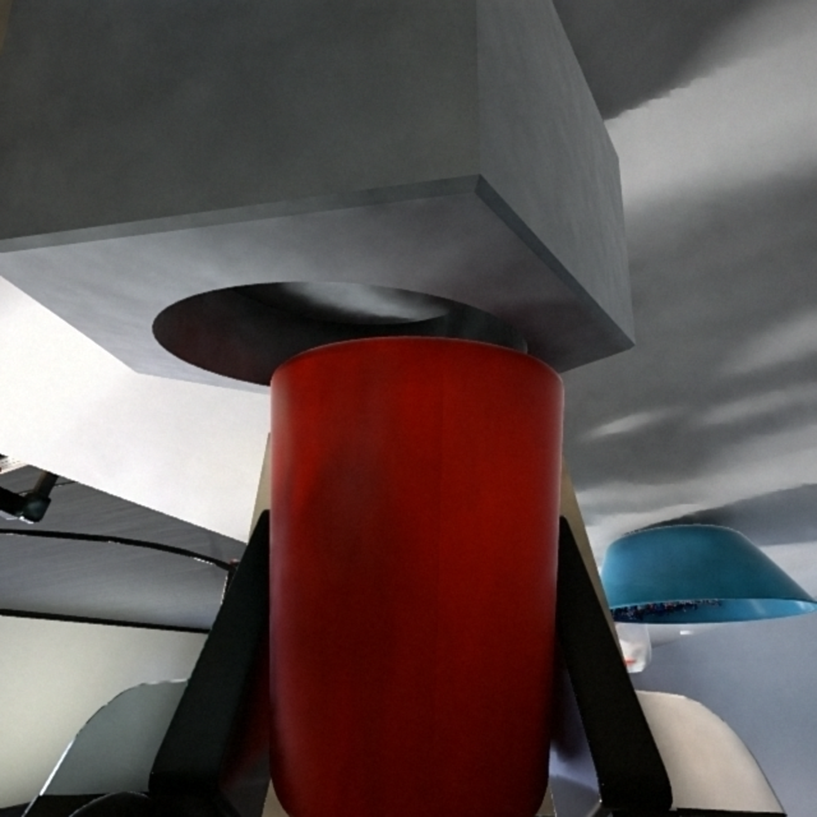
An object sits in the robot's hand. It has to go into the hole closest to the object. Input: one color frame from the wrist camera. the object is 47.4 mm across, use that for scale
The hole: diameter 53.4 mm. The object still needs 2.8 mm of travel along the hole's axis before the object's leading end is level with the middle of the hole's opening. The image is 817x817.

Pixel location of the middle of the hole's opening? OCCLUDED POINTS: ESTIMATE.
[352, 362]

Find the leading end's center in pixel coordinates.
[416, 388]

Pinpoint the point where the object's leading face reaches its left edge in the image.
[277, 383]

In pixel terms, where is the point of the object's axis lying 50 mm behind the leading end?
[409, 722]

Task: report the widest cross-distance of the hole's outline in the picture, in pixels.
374 px

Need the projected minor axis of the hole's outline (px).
112 px

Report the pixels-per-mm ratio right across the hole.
6.3

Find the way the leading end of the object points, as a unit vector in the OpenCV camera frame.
[0.02, -0.97, 0.23]

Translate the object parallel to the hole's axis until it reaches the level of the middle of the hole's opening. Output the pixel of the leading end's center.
[416, 373]

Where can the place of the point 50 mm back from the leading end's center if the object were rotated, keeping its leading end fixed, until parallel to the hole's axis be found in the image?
[414, 709]

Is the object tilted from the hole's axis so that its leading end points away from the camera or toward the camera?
away

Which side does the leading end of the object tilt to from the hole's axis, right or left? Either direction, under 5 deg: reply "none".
none

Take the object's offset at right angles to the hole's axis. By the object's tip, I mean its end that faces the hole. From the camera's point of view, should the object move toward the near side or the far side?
Toward the near side.

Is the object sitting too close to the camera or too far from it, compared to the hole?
Too far

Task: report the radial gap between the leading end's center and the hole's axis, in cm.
1.20 cm
